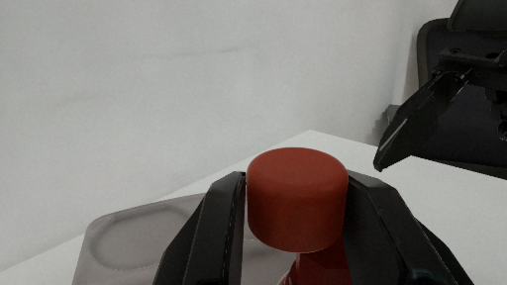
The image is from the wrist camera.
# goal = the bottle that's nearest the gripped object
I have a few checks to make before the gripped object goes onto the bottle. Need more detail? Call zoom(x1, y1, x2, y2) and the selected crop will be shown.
zoom(160, 35, 410, 285)
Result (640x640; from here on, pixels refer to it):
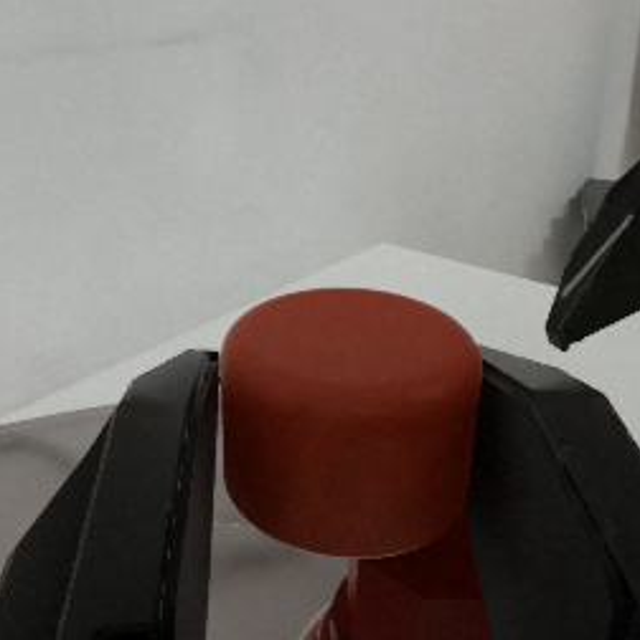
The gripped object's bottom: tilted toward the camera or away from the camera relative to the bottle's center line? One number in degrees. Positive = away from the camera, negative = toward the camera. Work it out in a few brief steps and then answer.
Bottom at (343, 474)
20 mm back along its center line: (349, 334)
If it were straight, that would be at (351, 332)
The difference has a component of 1.9 px toward the camera
At about 3.79 px/mm, that's 1.9 / 3.79 = 0.5 mm
Its back end leans asin(0.5 / 20) = 1° that way, so its bottom points away from the camera
Answer: 1
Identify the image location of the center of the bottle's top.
(445, 531)
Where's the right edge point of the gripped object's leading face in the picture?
(467, 490)
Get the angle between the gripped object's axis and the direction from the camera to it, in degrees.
53
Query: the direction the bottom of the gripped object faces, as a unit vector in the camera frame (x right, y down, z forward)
[0.02, 0.92, 0.40]
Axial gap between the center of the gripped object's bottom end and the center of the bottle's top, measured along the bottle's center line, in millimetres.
8.9 mm
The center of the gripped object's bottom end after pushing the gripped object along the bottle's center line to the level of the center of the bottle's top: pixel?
(340, 530)
